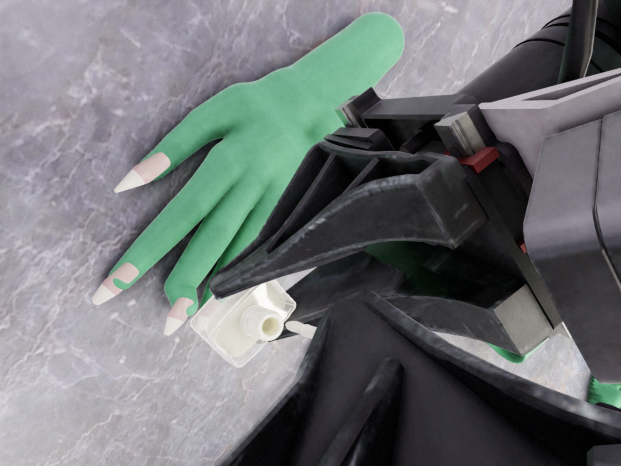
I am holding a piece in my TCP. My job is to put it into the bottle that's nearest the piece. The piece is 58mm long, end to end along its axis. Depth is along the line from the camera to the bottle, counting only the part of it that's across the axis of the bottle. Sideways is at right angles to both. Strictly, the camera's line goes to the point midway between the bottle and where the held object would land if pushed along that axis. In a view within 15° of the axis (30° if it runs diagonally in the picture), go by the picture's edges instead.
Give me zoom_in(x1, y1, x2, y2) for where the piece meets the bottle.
zoom_in(200, 270, 340, 410)
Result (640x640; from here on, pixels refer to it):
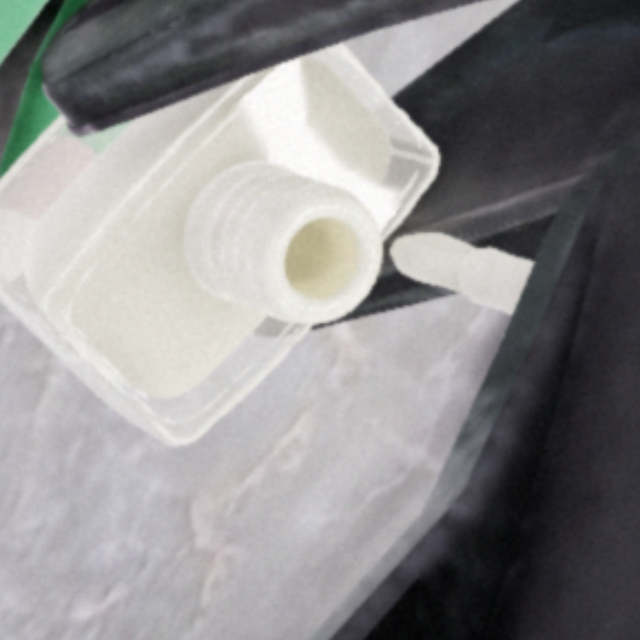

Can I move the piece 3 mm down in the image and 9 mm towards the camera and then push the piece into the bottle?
No. That move goes the wrong way. Shift the piece 3 mm down in the image and 9 mm away from the camera. Then guide it straight in.
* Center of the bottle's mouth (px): (324, 258)
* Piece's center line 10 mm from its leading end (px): (479, 273)
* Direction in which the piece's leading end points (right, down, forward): [-0.53, -0.02, 0.85]
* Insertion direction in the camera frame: [-0.52, 0.00, 0.86]
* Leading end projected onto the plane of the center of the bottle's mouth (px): (244, 199)
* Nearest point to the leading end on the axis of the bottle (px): (492, 314)
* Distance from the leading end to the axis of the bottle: 9 mm
